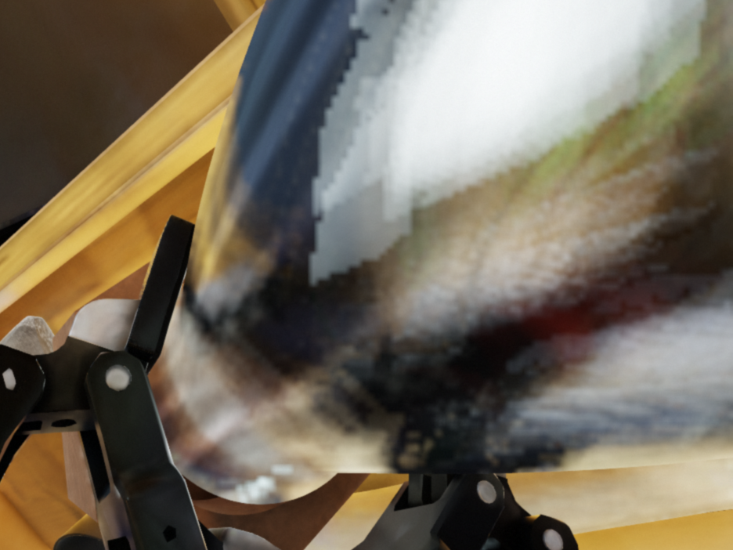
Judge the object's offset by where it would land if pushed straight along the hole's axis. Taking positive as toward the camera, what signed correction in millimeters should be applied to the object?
-0.7 mm

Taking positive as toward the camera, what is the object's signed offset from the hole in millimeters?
+0.7 mm

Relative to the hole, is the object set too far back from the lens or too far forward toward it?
Too far forward toward the lens, 0.7 mm.

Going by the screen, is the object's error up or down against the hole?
The error is up on the screen.

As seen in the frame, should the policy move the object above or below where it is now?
Below

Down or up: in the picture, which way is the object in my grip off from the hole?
up

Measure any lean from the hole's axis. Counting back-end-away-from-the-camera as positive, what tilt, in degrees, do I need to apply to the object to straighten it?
5.2 degrees

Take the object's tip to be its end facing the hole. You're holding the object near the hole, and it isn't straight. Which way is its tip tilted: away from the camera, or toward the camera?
away

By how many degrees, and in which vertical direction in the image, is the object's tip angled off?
11.6° down
